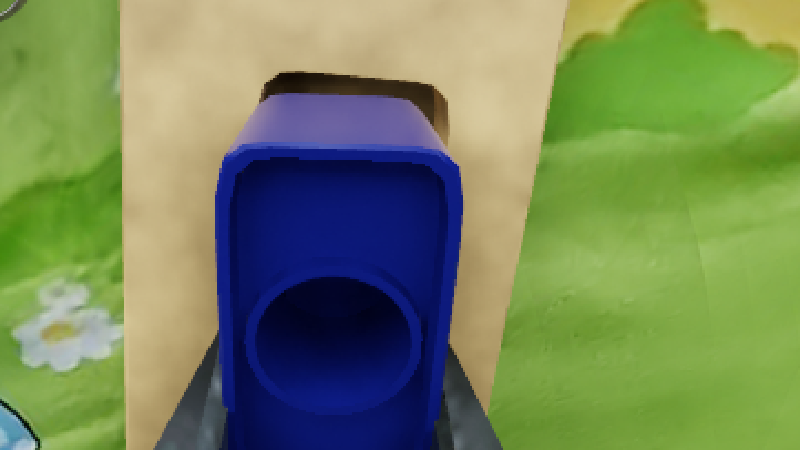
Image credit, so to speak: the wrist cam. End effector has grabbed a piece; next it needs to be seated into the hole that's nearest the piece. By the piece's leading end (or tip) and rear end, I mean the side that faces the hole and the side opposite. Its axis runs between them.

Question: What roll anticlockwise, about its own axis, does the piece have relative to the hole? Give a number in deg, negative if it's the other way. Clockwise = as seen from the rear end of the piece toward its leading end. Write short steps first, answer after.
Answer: Across its leading end, its midline runs from (252, 248) to (414, 253)
Matched to the hole, that would run from (252, 244) to (414, 258)
So it's rolled about 3° anticlockwise
Final answer: 3
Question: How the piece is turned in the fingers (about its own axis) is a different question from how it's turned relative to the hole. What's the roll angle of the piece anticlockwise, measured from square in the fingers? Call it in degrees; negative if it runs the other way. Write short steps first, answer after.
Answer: Across its leading end, its midline runs from (252, 248) to (414, 253)
Square in the fingers, that would run from (252, 247) to (414, 255)
So it's rolled about 1° anticlockwise
Final answer: 1
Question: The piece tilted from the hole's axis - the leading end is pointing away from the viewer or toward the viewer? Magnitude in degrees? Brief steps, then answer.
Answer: If it were straight, the piece would be seen about 22° from end-on
It's seen about 27° from end-on
Its rear end leans 27 - 22 = 5° away from the viewer, so its leading end points toward the viewer
Final answer: Toward, 5°
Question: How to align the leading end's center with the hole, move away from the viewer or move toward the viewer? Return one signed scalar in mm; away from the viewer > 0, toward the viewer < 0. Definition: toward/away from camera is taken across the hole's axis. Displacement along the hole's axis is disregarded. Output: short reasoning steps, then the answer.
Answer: Leading end at (333, 251), hole at (339, 248)
Gap along the axis ≈ 1.8 mm
Pushed straight in, it lands at (333, 246)
Its miss has a component of 2.1 px toward the viewer
Scale that way ≈ 6.36 px/mm
Offset = 2.1 / 6.36 = 0.3 mm
Final answer: 0.3
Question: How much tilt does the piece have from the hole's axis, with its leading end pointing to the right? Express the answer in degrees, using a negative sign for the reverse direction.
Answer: 1
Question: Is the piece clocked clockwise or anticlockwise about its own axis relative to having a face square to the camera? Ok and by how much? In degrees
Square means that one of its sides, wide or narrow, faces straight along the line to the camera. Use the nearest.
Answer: Clockwise, 2°
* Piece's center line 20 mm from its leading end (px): (333, 328)
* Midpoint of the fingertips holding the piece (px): (331, 319)
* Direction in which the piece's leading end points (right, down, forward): [0.02, -0.42, 0.91]
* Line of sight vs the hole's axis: 22°
